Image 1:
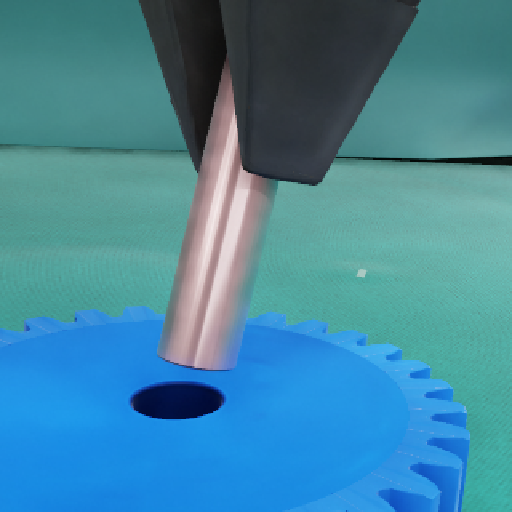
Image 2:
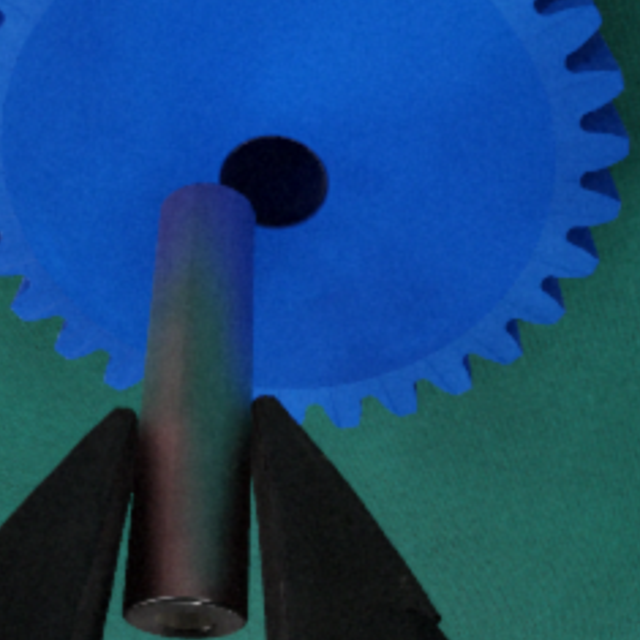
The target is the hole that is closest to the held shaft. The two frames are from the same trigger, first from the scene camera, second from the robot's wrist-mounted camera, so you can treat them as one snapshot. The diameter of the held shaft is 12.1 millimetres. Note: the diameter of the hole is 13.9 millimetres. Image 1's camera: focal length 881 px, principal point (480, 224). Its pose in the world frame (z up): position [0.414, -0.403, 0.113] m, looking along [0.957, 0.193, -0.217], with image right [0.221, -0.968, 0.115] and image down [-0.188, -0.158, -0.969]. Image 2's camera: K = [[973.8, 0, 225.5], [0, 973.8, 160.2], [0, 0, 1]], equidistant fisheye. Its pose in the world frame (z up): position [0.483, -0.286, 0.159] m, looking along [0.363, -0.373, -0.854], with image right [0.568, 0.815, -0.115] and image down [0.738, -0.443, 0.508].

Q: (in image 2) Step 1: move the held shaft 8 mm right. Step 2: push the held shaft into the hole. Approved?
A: No. Tilt the held shaft's back end 7° left and 13° towards the camera, pivoting on its leading end. Then make that move, and guide it straight in.
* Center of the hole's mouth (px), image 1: (178, 399)
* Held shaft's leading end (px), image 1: (196, 361)
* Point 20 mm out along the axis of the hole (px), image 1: (183, 283)
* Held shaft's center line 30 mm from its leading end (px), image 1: (239, 174)
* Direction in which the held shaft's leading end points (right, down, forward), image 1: [-0.23, 0.97, 0.00]
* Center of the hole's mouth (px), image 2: (273, 183)
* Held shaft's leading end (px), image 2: (207, 214)
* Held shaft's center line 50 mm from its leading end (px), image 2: (186, 590)
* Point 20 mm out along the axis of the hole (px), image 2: (261, 272)
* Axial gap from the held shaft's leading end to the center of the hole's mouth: 10 mm
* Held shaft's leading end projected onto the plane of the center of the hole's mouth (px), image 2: (216, 174)
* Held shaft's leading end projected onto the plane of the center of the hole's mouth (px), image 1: (193, 418)
